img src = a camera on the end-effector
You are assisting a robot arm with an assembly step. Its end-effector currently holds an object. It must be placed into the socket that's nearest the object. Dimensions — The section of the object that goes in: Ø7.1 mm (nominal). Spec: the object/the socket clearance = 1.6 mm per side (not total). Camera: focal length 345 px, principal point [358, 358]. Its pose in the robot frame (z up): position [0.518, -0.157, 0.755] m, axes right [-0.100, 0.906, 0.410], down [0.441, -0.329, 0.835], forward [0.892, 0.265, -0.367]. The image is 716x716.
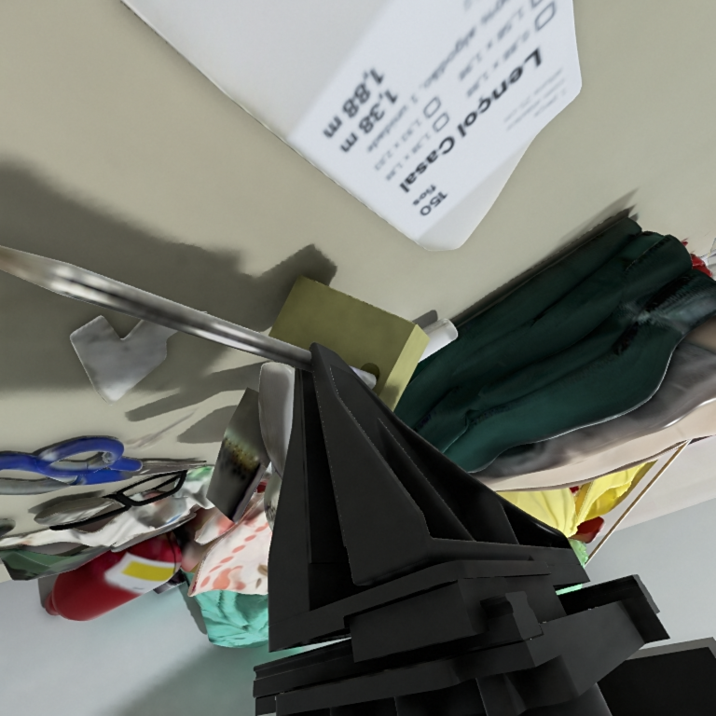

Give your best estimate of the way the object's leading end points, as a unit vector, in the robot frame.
[0.67, 0.70, 0.24]
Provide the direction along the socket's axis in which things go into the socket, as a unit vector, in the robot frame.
[0.84, 0.54, 0.00]
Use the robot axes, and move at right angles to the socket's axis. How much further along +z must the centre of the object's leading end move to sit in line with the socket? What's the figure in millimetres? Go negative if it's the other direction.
-4.2
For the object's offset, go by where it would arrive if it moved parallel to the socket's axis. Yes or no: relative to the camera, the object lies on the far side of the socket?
No
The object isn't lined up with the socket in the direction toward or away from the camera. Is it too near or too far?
Too near
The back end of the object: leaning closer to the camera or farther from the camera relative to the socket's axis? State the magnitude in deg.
19.3° farther
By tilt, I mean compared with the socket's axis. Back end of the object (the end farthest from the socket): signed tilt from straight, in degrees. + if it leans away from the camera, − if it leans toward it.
19.3°
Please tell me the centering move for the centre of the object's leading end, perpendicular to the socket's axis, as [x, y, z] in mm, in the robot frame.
[-0.3, 0.5, -4.2]
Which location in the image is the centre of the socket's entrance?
[369, 373]
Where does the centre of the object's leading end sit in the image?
[369, 381]
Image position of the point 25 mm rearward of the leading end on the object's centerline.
[328, 368]
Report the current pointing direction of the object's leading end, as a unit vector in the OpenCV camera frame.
[0.67, 0.26, 0.70]
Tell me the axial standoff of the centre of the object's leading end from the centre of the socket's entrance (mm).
2.7
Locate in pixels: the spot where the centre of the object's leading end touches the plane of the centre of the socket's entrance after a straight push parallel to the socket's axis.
[372, 382]
